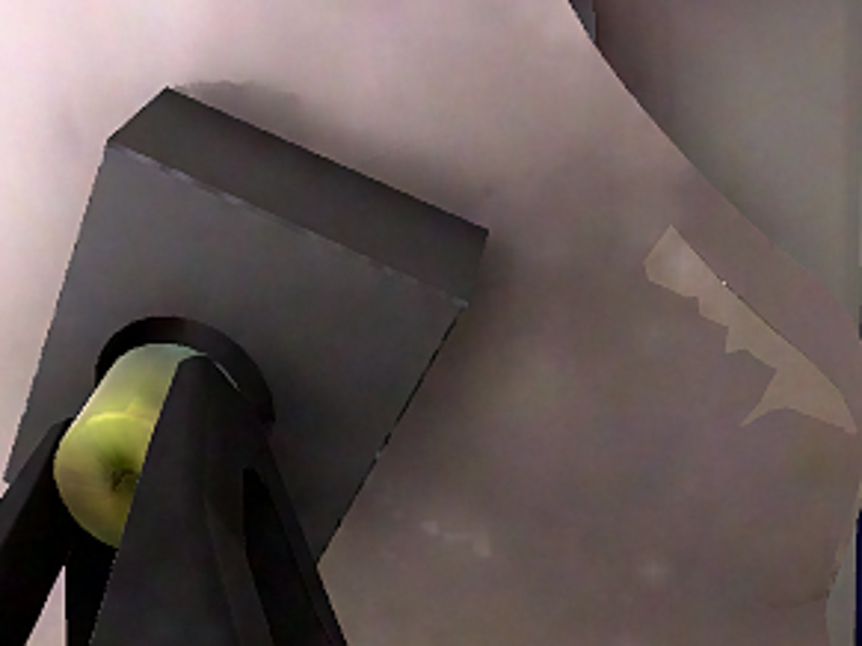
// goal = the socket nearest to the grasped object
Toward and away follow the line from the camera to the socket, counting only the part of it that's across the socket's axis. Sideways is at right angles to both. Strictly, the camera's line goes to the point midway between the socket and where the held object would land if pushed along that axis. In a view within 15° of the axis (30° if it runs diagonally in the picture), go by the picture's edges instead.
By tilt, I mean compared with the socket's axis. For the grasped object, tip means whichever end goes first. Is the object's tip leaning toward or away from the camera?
It's leaning away from the camera.

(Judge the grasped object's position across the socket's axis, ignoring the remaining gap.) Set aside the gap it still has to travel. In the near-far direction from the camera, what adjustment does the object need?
Move it farther from the camera.

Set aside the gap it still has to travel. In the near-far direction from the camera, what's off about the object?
It's too near the camera.
